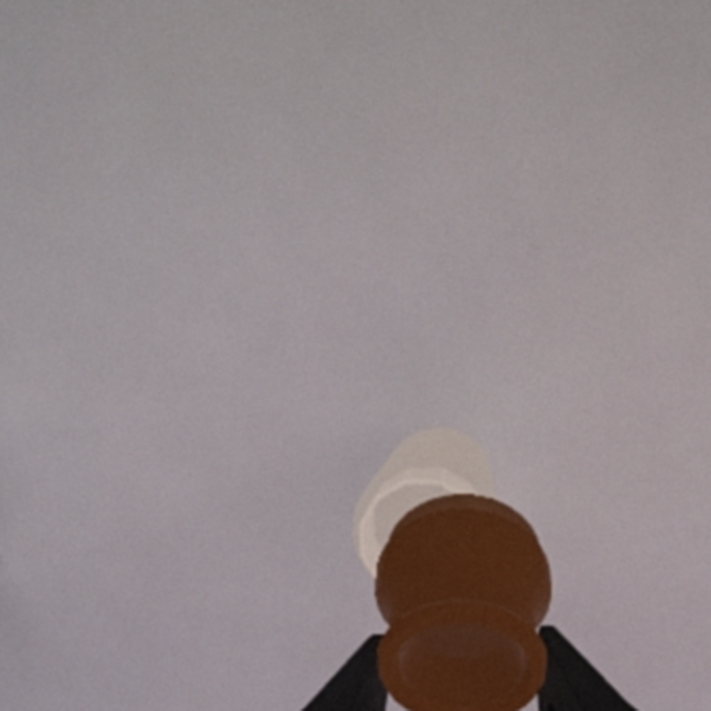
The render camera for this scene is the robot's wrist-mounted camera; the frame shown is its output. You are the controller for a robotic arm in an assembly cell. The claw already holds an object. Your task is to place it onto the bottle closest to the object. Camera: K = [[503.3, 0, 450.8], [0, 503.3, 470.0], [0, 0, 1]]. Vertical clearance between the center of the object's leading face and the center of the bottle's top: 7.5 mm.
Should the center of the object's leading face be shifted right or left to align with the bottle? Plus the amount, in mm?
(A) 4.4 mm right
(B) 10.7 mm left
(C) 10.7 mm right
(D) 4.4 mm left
B

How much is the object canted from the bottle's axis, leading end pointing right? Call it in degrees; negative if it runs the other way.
-3

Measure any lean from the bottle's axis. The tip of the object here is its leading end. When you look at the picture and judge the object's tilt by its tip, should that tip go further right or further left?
The tip should go further right.

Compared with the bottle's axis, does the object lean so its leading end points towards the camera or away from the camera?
towards

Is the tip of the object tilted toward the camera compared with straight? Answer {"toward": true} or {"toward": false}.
{"toward": true}
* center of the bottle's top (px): (423,541)
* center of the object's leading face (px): (463,559)
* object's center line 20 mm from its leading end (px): (462,619)
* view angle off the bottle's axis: 22°
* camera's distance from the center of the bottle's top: 13.4 cm
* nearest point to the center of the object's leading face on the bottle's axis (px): (420,552)
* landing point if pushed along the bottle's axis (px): (463,548)
